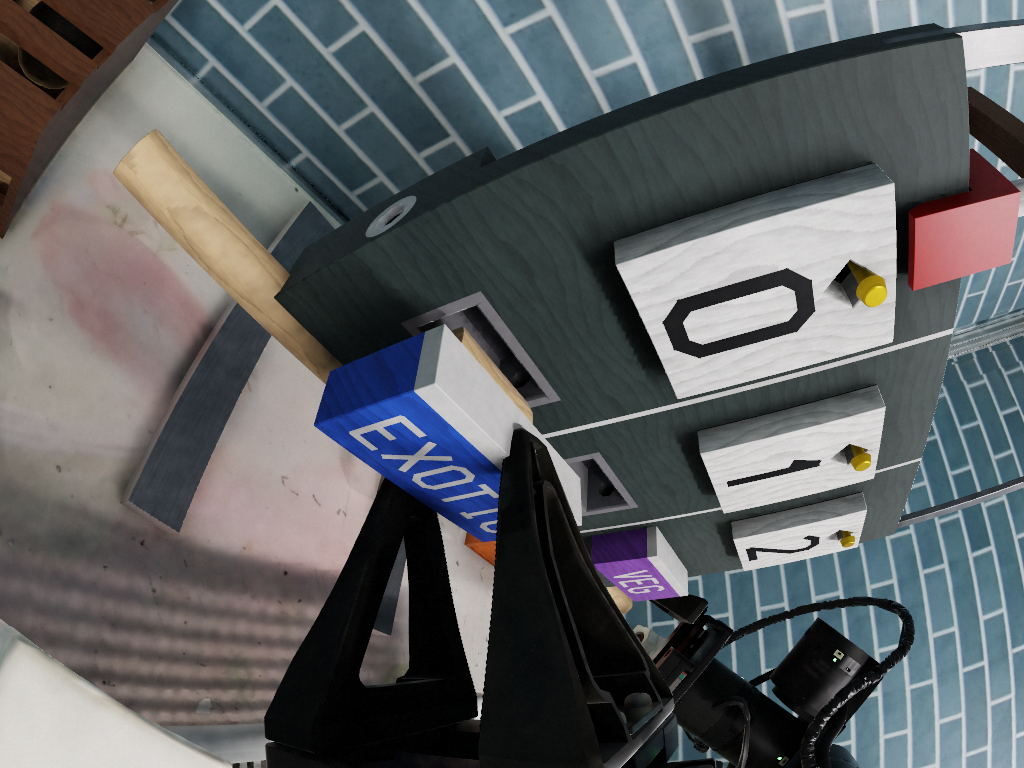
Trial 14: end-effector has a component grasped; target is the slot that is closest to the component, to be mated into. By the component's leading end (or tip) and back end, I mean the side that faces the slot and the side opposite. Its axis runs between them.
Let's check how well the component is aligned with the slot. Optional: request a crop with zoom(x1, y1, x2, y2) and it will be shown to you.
zoom(290, 210, 620, 540)
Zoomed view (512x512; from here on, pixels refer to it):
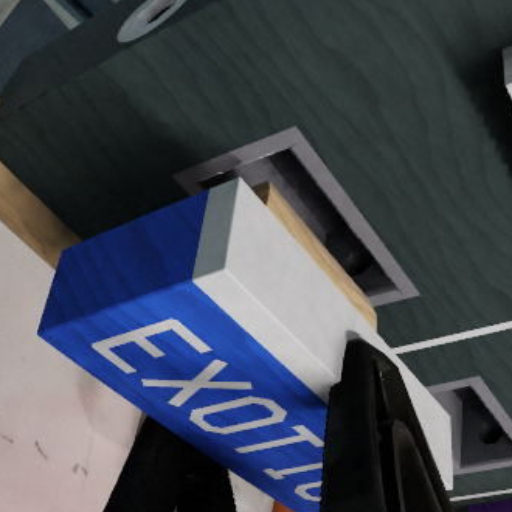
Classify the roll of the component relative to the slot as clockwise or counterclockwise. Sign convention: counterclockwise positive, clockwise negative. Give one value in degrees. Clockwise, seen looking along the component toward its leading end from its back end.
-1
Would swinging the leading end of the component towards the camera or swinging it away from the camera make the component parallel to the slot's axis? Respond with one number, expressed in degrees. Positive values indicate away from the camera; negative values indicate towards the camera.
0
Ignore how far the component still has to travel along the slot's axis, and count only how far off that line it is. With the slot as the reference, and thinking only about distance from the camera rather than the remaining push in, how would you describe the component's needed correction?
Further from the camera
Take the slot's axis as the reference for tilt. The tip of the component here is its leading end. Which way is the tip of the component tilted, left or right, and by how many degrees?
Left, 5 degrees
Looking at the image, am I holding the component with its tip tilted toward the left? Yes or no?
Yes
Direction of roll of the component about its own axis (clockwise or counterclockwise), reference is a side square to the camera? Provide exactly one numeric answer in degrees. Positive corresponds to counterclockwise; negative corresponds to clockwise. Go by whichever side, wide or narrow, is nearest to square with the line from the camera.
35
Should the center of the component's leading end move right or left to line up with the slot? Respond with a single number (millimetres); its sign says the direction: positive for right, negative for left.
2.3
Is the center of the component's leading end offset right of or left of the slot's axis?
left
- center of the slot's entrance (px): (302, 237)
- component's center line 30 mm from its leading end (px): (274, 395)
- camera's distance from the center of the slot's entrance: 15.5 cm
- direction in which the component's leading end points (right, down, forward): [0.03, -0.78, 0.62]
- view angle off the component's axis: 51 degrees
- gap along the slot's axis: 7.7 mm
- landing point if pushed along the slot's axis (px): (293, 225)
